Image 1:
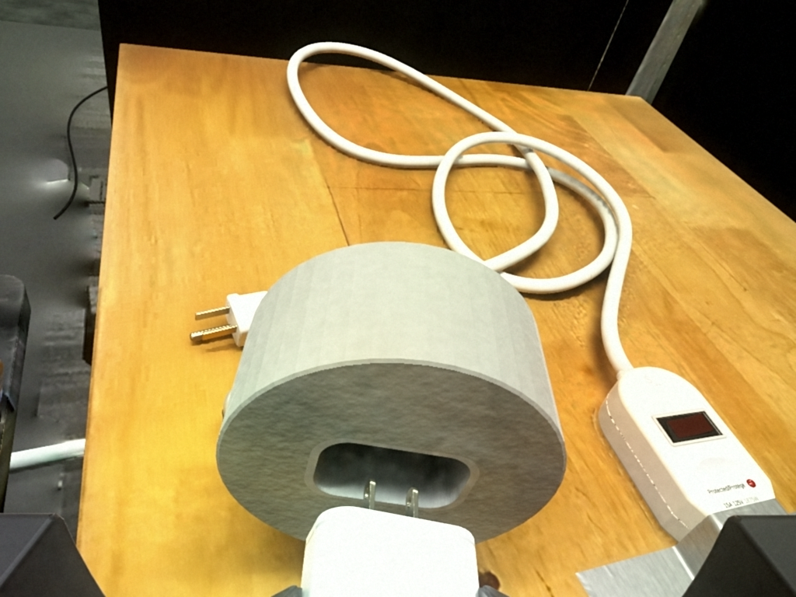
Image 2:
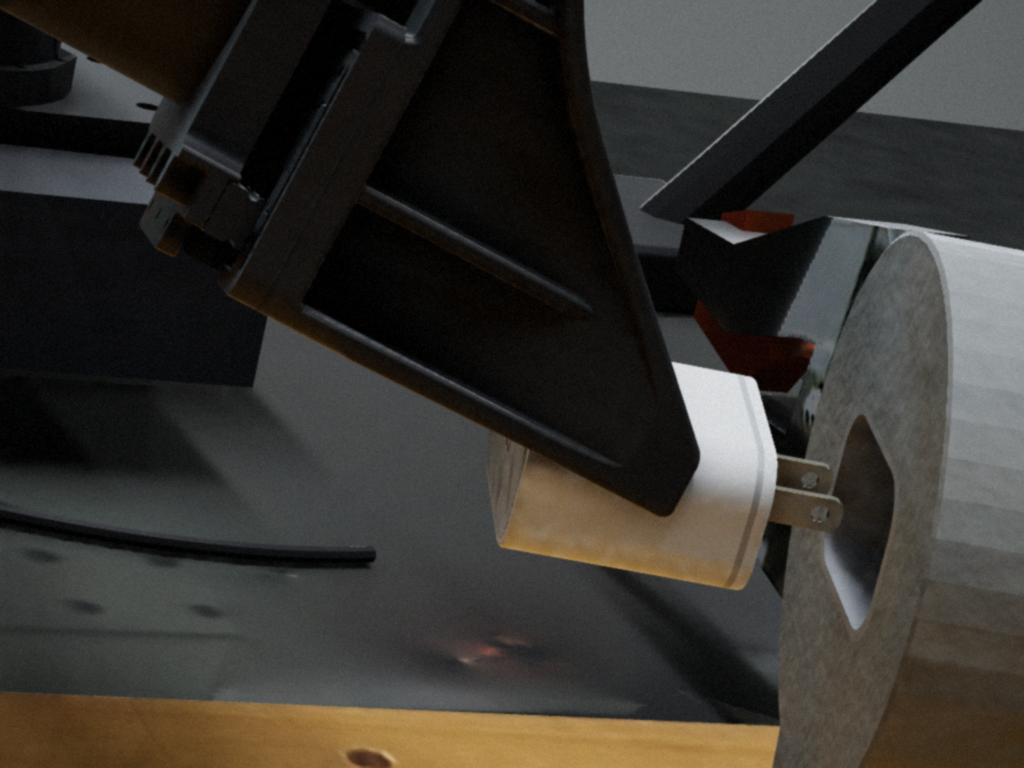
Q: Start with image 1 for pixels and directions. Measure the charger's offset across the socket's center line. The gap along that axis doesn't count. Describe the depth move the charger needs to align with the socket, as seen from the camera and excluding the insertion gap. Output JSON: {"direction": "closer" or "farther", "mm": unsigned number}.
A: {"direction": "farther", "mm": 2.9}
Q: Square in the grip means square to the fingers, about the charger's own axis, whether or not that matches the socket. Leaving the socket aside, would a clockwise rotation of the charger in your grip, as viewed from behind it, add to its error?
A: Yes
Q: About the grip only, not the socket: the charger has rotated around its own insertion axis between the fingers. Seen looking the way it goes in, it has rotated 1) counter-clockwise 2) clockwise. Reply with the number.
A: 2
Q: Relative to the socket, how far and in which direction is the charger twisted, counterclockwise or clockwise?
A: It's twisted 6° clockwise.
